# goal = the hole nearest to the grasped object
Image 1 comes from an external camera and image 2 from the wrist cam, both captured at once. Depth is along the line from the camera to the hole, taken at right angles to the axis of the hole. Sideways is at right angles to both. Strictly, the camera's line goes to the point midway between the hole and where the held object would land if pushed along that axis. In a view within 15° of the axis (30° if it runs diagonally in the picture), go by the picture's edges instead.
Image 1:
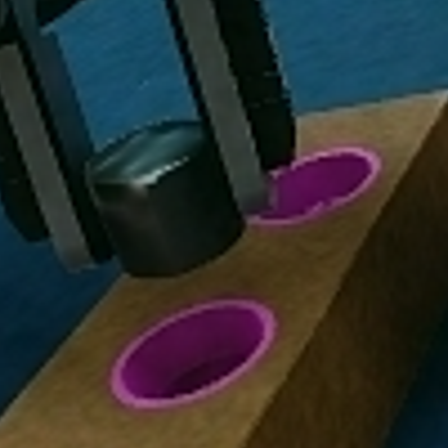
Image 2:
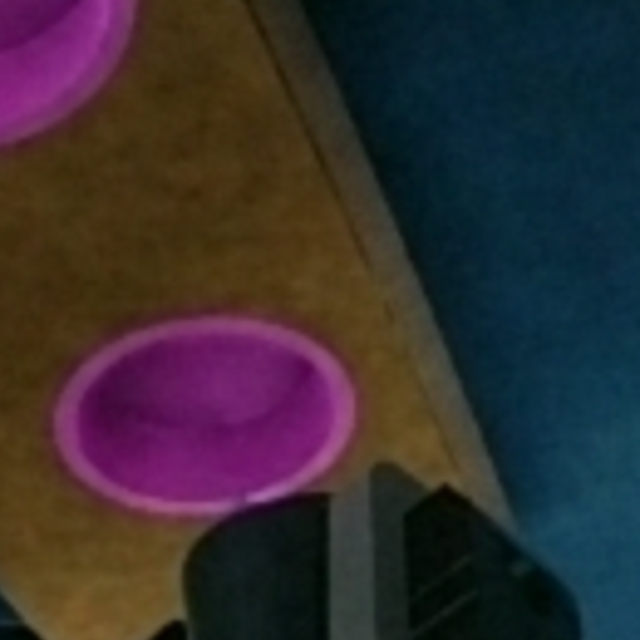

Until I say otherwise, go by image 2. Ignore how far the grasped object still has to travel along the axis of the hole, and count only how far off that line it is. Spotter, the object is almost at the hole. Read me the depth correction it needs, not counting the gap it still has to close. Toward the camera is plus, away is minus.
-2.9 mm
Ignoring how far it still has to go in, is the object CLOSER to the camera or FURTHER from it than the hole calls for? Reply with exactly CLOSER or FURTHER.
CLOSER
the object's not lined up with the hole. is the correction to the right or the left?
to the left
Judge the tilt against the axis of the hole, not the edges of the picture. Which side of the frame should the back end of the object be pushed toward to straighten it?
Left
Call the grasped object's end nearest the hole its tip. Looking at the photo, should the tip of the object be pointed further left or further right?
It should be pointed further right.
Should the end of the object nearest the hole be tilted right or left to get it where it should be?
right
